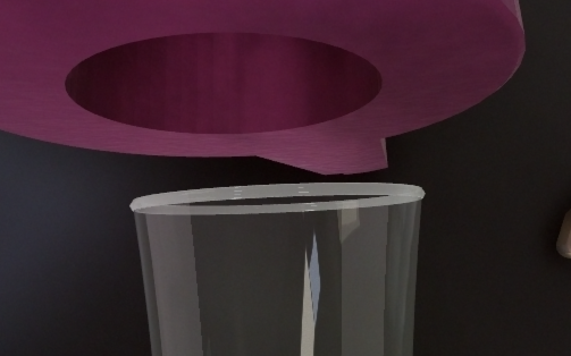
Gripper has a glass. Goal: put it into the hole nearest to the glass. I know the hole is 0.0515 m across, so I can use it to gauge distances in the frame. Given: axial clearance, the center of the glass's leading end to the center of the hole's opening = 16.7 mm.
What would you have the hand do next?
Tilt the glass's tail end 5° closer to the camera, pivoting on its leading end. Shift the glass 8.0 mm left and 4.2 mm closer to the camera. Then guide it straight in.

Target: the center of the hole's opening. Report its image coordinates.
[229, 95]

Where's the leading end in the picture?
[279, 196]

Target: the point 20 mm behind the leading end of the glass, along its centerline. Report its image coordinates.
[283, 323]

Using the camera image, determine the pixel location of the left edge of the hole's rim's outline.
[71, 98]

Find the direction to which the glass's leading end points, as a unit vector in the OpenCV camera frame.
[-0.05, -0.97, 0.24]

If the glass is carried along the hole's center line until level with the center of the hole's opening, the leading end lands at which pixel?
[276, 101]

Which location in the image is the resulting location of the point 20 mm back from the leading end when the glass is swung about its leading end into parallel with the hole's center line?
[284, 324]
